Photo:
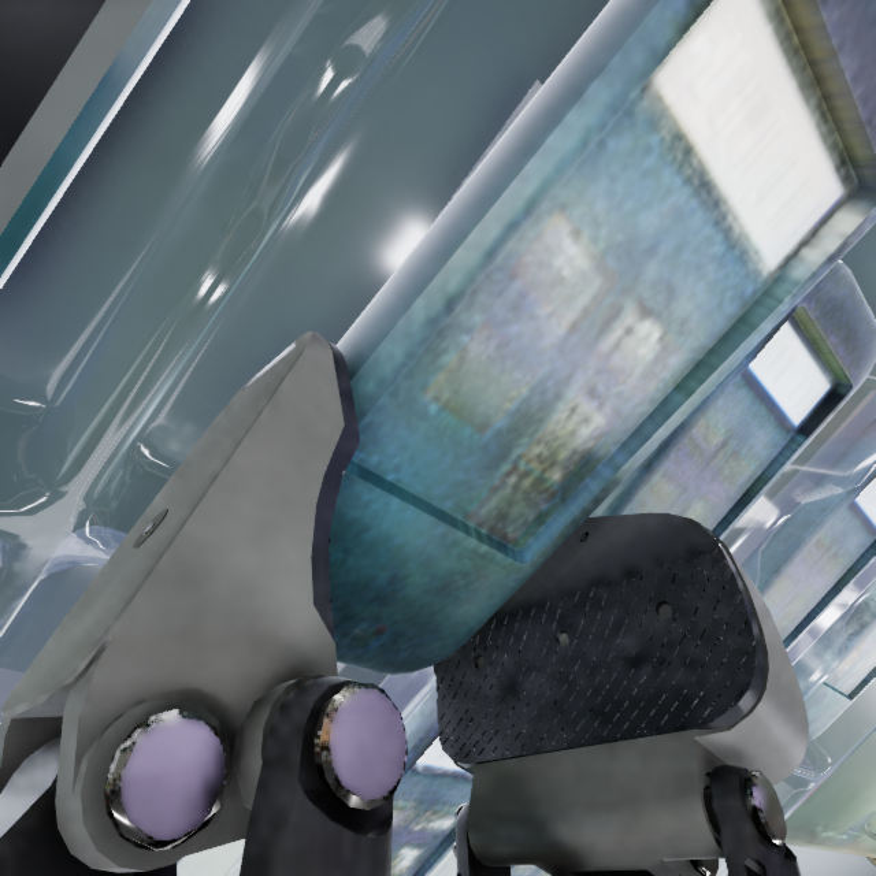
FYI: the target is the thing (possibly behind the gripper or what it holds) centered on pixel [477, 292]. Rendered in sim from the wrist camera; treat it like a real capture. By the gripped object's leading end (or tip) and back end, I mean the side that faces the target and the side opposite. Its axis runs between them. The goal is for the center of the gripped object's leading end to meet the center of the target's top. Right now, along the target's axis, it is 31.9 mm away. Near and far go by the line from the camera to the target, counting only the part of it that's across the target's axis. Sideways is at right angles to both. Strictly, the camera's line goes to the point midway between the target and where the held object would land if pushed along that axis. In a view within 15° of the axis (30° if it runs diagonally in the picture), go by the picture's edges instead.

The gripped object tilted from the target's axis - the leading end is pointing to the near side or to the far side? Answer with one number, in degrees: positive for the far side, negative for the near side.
+1.2
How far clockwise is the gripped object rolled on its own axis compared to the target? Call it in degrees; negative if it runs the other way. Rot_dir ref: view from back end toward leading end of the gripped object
+0.8
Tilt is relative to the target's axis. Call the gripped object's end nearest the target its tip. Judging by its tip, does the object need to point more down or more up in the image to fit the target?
down
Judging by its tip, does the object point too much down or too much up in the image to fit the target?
up
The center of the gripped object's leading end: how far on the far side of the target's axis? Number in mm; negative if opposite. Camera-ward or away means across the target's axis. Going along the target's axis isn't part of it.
-5
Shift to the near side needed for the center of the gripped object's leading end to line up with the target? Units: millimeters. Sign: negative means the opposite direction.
-5
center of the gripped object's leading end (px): [539, 332]
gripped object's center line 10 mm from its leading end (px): [571, 358]
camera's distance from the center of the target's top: 12.8 cm
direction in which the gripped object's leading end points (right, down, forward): [-0.33, -0.51, 0.79]
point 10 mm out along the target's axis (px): [500, 306]
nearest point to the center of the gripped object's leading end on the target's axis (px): [563, 343]
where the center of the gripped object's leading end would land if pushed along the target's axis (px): [456, 282]
